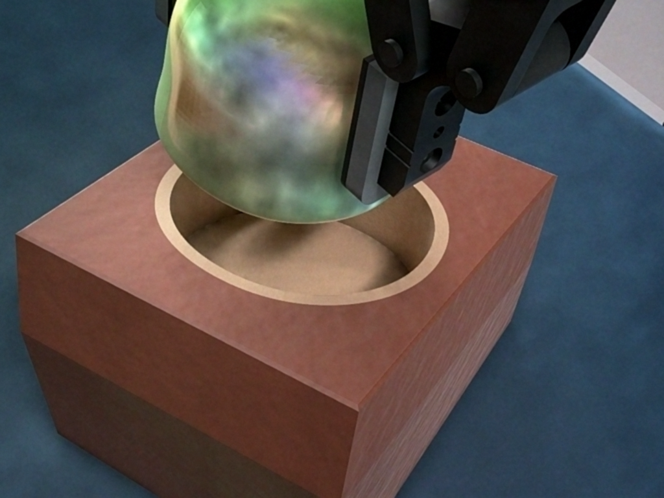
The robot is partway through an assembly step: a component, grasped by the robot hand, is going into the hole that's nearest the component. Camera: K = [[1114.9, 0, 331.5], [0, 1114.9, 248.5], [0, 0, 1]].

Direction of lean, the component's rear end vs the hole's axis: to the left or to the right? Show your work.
Leading end at (283, 138)
30 mm back along its center line: (306, 36)
If it were straight, that would be at (297, 25)
The difference has a component of 10.1 px to the right
At about 4.5 px/mm, that's 10.1 / 4.5 = 2.2 mm
Its rear end leans asin(2.2 / 30) = 4° that way, so its leading end points to the left
Final answer: Right

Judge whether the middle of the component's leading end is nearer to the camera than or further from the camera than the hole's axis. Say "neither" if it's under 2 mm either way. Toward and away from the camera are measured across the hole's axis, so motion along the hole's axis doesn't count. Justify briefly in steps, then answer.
Leading end at (283, 138), hole at (303, 209)
Gap along the axis ≈ 16.7 mm
Pushed straight in, it lands at (277, 195)
Its miss has a component of 10.6 px further from the camera
Scale that way ≈ 2.32 px/mm
Offset = 10.6 / 2.32 = 4.6 mm
Final answer: Further

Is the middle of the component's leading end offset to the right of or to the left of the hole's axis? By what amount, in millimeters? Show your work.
Leading end at (283, 138), hole at (303, 209)
Gap along the axis ≈ 16.7 mm
Pushed straight in, it lands at (277, 195)
Its miss has a component of 28.3 px to the left
Scale that way ≈ 4.04 px/mm
Offset = 28.3 / 4.04 = 7.0 mm
Final answer: Left, 7.0 mm

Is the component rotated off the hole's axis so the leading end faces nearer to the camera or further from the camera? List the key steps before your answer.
If it were straight, the component would be seen about 58° from end-on
It's seen about 50° from end-on
Its rear end leans 58 - 50 = 8° nearer to the camera, so its leading end points further from the camera
Final answer: Further

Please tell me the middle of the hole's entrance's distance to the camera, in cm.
27.5 cm

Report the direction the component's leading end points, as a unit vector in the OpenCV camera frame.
[-0.19, 0.69, 0.70]

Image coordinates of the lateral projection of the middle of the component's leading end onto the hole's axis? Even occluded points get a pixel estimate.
(311, 152)
